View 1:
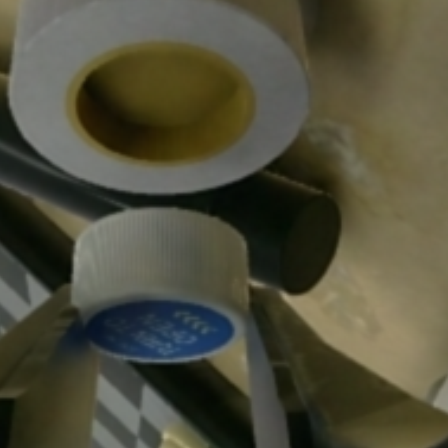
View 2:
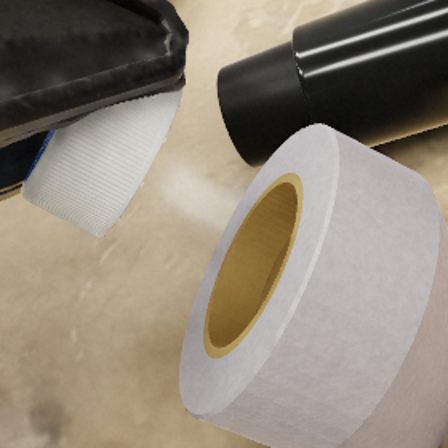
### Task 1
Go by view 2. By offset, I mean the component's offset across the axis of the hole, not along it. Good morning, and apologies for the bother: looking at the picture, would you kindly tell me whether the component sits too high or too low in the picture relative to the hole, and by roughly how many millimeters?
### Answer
Too high, by 8.3 mm

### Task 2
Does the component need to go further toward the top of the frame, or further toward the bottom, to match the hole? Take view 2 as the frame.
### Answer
Further toward the bottom

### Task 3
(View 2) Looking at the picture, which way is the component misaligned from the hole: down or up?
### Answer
Up

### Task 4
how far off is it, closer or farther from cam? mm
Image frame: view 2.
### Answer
farther, 3.5 mm

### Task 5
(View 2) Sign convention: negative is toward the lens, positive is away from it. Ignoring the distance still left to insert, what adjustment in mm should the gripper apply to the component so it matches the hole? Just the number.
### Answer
-3.5

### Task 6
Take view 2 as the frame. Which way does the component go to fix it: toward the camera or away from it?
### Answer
Toward the camera, 3.5 mm.

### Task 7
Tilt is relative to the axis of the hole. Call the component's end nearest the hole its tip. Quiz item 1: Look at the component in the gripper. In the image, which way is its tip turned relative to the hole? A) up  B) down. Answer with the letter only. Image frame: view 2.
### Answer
B
